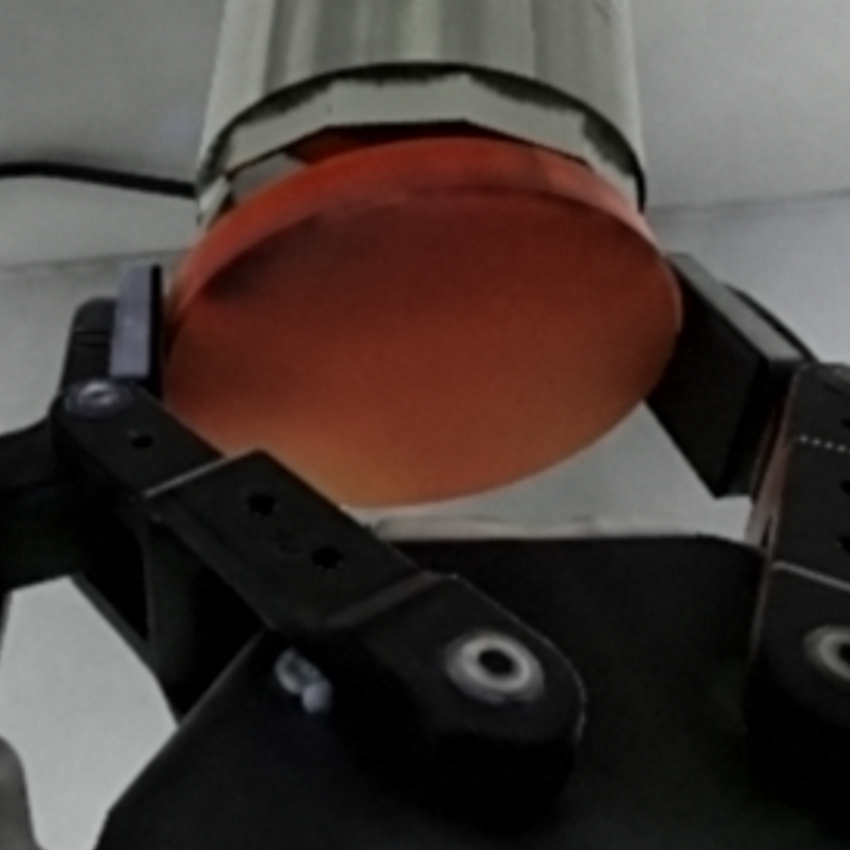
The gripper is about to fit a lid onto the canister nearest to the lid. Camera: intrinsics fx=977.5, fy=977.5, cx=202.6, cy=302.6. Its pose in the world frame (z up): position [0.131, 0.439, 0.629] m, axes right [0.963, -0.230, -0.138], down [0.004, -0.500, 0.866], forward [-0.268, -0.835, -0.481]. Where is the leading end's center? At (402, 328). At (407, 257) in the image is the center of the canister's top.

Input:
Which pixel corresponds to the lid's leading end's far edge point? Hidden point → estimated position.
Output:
(404, 457)
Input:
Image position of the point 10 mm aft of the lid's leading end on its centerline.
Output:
(413, 379)
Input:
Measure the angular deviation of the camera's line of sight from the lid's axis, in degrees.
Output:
51°
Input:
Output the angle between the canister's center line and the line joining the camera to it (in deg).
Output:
57°
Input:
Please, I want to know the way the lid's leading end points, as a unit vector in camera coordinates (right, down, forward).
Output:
[-0.03, -0.75, 0.66]
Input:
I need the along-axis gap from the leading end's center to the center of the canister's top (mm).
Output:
13.6 mm
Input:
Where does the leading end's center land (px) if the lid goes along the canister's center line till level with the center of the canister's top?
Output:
(405, 255)
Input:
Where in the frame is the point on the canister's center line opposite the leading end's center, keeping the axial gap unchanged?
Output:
(404, 330)
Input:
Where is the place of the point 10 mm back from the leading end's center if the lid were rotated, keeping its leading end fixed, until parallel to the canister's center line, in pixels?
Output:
(399, 386)
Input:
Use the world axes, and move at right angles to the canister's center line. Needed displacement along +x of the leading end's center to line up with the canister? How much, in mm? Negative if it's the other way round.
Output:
0.2
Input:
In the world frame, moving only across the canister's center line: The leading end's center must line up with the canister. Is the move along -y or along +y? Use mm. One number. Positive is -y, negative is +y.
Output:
0.6
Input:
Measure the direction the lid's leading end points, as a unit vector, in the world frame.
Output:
[-0.21, -0.17, -0.96]
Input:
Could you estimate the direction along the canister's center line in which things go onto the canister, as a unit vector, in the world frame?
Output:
[0.00, 0.00, -1.00]
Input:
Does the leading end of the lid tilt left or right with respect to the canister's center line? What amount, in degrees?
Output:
left, 12°
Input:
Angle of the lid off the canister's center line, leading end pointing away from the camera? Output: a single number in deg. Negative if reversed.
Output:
11
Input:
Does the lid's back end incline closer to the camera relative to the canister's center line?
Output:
yes
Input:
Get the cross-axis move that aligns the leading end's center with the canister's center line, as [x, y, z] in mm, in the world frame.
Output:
[0.2, -0.6, 0.0]
